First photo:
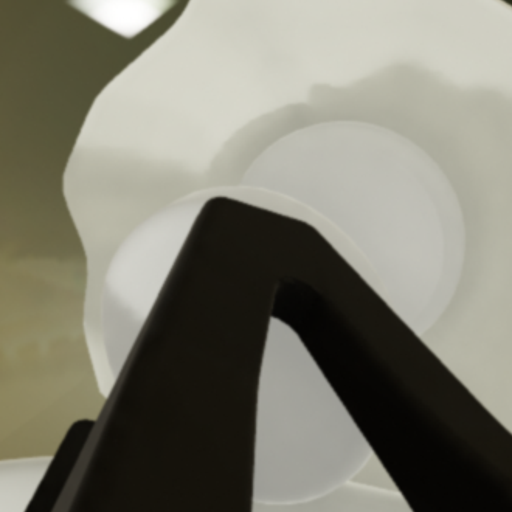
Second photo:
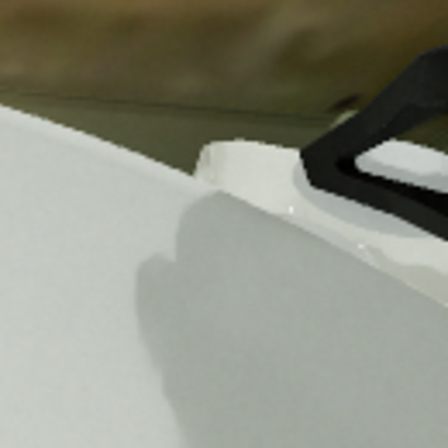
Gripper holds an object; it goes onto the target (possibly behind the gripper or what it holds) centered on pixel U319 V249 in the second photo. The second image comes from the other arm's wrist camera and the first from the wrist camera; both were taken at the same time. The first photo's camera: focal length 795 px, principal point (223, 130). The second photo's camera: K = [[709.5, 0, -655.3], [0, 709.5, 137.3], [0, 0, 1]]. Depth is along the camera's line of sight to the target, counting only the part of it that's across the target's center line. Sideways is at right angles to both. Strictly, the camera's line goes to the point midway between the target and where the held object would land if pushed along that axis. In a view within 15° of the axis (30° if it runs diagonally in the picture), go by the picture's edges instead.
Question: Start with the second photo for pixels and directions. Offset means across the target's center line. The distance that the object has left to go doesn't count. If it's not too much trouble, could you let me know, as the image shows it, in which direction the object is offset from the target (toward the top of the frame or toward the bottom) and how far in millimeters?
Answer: Toward the top of the frame, 4.1 mm
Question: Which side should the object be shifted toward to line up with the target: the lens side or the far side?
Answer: the far side
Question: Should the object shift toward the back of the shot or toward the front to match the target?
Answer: Toward the back
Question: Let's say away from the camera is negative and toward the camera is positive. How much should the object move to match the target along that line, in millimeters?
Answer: -6.5 mm
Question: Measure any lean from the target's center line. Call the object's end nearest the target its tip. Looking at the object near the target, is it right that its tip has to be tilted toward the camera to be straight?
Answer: Yes
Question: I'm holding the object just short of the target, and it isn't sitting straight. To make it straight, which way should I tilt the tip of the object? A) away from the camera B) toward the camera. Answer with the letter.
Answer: B
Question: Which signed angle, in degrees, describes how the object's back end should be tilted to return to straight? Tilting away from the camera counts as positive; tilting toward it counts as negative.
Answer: +12°
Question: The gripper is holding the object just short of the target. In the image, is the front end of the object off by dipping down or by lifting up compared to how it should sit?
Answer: down
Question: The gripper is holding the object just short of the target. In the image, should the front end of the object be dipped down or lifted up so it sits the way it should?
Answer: up
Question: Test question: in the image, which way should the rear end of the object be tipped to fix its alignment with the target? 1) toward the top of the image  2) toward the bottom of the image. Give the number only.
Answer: 2
